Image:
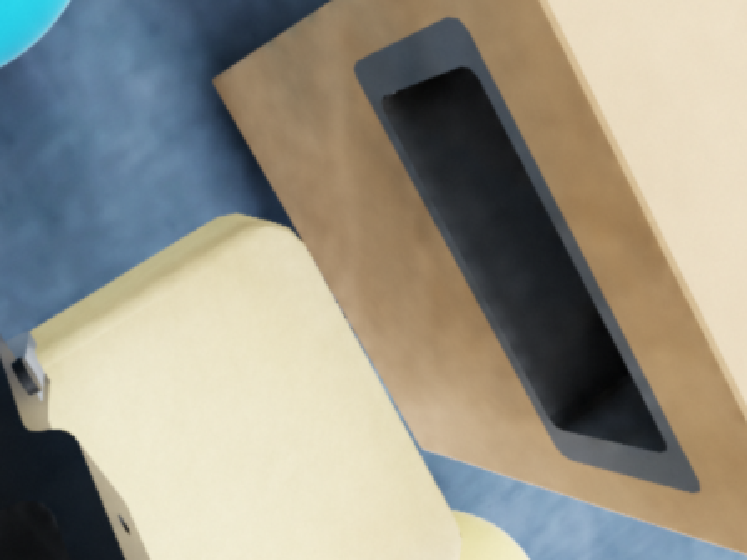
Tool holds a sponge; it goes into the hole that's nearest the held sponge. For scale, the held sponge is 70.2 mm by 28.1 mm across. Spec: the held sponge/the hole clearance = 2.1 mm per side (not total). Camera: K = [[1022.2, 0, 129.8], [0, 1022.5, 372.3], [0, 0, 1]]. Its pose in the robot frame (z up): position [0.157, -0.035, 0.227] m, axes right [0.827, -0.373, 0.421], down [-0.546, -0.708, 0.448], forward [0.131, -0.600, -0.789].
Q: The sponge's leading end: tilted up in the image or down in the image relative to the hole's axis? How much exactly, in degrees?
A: down, 3.1°

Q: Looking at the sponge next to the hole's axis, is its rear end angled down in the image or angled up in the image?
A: up

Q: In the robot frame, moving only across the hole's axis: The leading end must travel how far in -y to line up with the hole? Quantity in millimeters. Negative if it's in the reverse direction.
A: -1.4

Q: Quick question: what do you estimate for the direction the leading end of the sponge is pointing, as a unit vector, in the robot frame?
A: [0.99, 0.06, 0.14]

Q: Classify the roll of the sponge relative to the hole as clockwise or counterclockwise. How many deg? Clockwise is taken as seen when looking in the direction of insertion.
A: clockwise, 2.3°

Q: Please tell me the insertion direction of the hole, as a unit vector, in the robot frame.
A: [1.00, 0.00, 0.00]

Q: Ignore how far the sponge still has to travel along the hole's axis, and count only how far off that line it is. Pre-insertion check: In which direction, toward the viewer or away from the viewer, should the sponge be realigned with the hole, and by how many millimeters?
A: Toward the viewer, 2.4 mm

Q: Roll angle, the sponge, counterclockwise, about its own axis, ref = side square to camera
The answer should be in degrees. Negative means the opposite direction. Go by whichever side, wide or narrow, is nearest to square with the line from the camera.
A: -19.9

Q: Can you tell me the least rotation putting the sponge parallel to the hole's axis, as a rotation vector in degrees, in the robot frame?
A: [0, 8, -3]

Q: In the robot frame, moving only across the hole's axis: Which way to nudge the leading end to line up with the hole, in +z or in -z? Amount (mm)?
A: +z, 1.9 mm

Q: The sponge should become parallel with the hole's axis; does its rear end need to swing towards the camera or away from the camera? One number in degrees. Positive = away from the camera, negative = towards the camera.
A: -8.1

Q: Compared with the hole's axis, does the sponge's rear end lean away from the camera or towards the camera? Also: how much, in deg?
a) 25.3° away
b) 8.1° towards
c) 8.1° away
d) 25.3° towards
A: c
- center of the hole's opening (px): (517, 268)
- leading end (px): (360, 373)
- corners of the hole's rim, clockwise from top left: (377, 98), (470, 62), (672, 455), (554, 428)
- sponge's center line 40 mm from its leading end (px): (165, 492)
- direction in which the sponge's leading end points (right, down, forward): [0.85, -0.52, -0.02]
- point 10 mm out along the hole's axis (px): (473, 298)

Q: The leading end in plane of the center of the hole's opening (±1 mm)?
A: no
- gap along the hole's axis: 33.8 mm
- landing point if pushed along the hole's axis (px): (511, 270)
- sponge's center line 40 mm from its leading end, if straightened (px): (172, 502)
